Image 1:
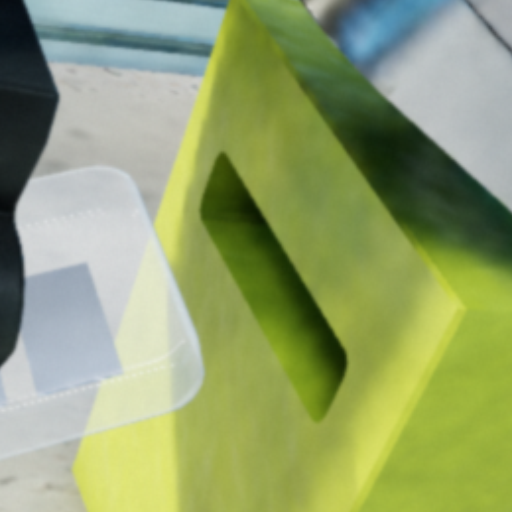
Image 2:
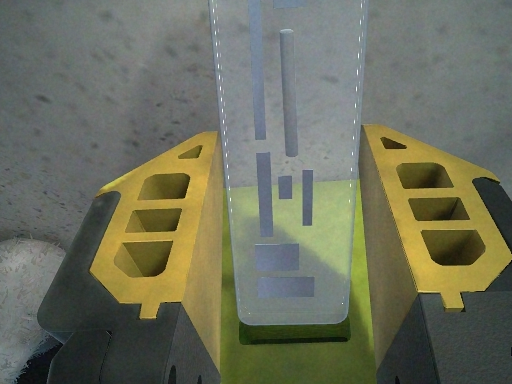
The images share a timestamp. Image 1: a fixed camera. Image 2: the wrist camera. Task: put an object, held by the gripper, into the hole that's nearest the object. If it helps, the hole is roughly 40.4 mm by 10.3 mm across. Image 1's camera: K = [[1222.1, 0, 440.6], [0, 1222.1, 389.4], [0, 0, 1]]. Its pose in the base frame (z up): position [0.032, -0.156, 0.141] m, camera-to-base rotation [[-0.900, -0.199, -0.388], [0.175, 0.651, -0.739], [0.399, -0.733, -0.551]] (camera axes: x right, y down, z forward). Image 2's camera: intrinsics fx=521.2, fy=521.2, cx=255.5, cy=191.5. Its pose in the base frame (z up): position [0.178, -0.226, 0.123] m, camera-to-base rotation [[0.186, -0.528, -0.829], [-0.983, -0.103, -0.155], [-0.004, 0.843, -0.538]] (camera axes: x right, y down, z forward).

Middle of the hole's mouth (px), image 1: [266, 279]
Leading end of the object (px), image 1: [169, 270]
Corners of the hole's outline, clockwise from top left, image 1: [220, 145], [351, 361], [318, 431], [196, 212]
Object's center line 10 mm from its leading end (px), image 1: [79, 292]
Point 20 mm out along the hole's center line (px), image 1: [101, 272]
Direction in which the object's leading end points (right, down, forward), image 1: [0.92, -0.27, 0.28]
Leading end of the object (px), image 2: [292, 318]
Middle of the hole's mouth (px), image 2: [293, 329]
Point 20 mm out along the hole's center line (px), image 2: [289, 310]
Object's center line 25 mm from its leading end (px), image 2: [291, 263]
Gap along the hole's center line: 12.2 mm
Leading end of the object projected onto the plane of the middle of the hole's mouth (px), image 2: [295, 330]
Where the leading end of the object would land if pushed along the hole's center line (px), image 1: [266, 275]
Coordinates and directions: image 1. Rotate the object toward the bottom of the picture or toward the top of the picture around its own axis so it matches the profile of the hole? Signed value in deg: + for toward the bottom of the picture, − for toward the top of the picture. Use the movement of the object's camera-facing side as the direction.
1.5
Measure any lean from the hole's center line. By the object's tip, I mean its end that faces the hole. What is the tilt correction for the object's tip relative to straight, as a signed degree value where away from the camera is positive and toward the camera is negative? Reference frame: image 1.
+18.5°
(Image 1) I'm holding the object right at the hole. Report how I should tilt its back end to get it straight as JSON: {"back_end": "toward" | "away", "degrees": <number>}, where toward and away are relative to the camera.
{"back_end": "toward", "degrees": 18.5}
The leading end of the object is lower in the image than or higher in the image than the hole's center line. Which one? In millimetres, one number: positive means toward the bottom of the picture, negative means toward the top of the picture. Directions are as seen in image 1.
-0.5
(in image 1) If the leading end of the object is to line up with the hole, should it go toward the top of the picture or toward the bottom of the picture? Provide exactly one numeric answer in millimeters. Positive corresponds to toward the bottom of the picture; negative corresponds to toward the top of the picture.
0.5
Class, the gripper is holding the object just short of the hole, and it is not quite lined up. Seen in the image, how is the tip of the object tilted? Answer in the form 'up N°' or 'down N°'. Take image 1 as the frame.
up 16.7°
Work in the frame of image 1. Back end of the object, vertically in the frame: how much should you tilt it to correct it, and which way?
16.7°, up
